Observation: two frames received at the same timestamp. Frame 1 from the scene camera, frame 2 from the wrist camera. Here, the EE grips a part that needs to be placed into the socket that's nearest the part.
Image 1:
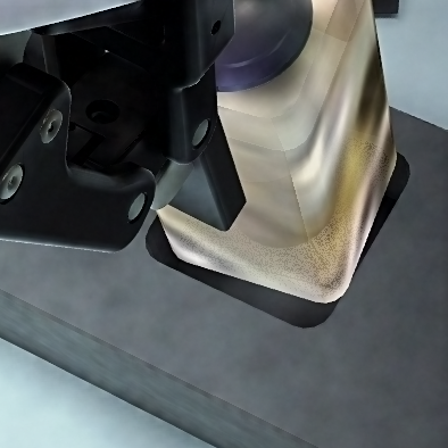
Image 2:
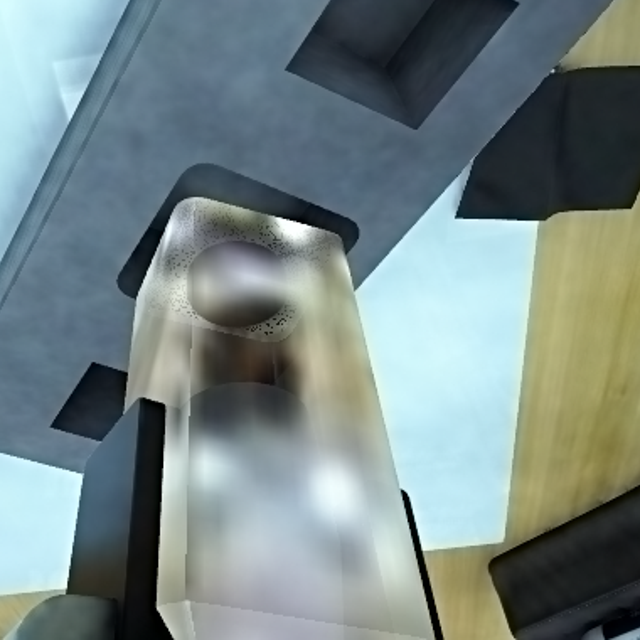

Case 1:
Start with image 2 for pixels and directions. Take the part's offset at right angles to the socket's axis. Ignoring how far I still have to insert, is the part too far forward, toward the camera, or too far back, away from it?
It's too far back.
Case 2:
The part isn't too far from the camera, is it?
Yes, it is.
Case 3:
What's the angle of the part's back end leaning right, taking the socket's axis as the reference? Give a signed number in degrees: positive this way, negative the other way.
-1
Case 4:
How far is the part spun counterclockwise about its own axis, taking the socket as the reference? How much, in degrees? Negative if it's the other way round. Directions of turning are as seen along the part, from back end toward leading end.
8
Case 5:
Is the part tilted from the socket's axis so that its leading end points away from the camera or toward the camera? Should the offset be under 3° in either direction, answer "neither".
neither
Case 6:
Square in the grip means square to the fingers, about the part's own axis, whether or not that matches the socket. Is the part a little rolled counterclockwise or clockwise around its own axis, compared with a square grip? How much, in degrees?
11° counterclockwise
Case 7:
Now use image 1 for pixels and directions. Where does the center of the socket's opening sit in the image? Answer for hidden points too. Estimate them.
(276, 206)
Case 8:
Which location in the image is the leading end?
(283, 201)
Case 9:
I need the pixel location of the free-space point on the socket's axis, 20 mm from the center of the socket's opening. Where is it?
(262, 163)
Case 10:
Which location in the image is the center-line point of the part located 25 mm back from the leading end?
(269, 149)
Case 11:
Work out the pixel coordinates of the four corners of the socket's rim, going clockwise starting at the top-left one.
(237, 83), (420, 161), (317, 337), (135, 250)
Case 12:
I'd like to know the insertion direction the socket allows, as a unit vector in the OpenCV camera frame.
[0.24, 0.41, 0.88]
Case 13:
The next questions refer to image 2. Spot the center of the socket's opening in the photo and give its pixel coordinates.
(235, 259)
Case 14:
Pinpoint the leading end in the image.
(236, 272)
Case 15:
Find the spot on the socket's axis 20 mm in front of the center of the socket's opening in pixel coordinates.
(241, 331)
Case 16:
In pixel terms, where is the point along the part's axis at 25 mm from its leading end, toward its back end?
(240, 369)
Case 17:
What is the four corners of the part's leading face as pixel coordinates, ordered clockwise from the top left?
(181, 188), (350, 233), (282, 342), (131, 307)
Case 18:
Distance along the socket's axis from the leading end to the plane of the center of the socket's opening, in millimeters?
2.1 mm
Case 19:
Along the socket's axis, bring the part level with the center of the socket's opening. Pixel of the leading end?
(235, 265)
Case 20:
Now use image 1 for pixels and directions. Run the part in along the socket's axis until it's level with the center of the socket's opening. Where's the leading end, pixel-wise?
(285, 205)
